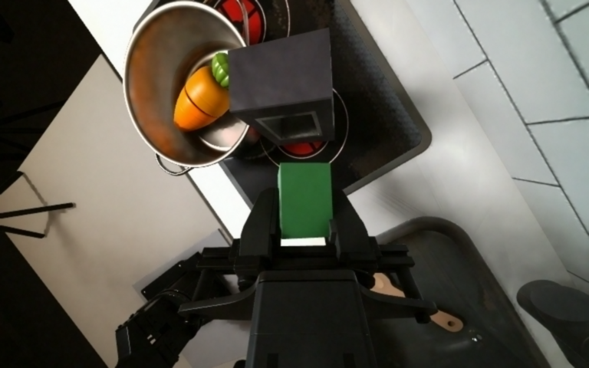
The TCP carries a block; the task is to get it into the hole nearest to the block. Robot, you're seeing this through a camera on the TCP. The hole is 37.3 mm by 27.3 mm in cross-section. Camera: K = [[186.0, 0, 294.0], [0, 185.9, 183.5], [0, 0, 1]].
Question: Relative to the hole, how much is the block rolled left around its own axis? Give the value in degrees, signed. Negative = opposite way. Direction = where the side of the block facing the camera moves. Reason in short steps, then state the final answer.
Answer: Across its leading end, its midline runs from (278, 169) to (321, 169)
Matched to the hole, that would run from (279, 170) to (322, 167)
So it's rolled about 20° right
Answer: -20

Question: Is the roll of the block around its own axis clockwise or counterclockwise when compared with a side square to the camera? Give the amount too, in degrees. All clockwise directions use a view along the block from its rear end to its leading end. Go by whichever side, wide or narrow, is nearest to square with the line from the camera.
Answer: 9° clockwise

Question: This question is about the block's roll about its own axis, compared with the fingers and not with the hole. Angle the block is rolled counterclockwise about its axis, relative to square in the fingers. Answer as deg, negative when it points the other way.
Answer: -8

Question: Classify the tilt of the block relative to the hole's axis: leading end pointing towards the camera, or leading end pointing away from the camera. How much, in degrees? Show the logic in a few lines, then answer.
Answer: If it were straight, the block would be seen about 84° from end-on
It's seen about 79° from end-on
Its rear end leans 84 - 79 = 5° towards the camera, so its leading end points away from the camera
Answer: 5° away

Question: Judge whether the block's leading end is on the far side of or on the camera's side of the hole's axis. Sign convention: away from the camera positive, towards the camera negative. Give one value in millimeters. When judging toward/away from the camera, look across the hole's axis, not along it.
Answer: -0.7

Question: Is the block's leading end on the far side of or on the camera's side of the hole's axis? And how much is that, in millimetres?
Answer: 0.7 mm to the camera's side
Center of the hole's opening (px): (293, 128)
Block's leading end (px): (300, 169)
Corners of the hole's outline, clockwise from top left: (261, 120), (311, 114), (319, 134), (281, 138)
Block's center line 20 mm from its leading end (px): (301, 202)
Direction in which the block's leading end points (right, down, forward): [-0.02, -0.99, 0.11]
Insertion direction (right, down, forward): [-0.04, -1.00, 0.03]
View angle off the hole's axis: 72°
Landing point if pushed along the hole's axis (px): (298, 128)
